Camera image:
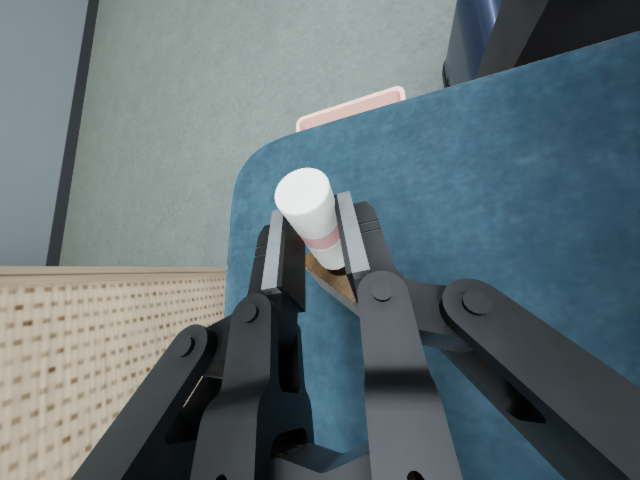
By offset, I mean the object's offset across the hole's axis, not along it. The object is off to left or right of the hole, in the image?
Left
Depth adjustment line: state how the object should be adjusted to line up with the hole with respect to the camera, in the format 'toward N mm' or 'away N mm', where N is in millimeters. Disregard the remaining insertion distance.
away 2.7 mm
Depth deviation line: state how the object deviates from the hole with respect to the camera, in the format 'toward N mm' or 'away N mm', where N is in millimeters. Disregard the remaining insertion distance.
toward 2.7 mm
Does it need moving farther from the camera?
Yes.
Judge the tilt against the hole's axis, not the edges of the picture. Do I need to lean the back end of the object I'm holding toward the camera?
No.
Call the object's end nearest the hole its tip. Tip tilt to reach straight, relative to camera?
5° toward the camera.
